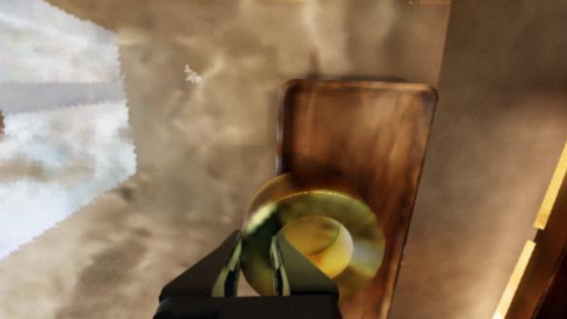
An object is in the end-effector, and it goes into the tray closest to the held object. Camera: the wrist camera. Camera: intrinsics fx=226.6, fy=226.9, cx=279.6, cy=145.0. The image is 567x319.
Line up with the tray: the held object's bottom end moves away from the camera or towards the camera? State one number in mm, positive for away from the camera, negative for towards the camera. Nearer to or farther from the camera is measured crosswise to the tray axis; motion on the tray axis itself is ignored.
19.6

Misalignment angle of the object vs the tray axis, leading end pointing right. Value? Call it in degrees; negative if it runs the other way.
-3

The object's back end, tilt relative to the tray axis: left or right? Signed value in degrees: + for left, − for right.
-3

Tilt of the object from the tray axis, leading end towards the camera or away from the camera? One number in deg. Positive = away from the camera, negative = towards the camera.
-1

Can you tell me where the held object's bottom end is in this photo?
[305, 225]

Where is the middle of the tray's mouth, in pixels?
[341, 230]

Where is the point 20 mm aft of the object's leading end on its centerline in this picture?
[309, 242]

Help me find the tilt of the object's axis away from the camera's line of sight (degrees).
37

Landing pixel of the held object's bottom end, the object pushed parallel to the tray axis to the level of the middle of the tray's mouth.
[304, 219]
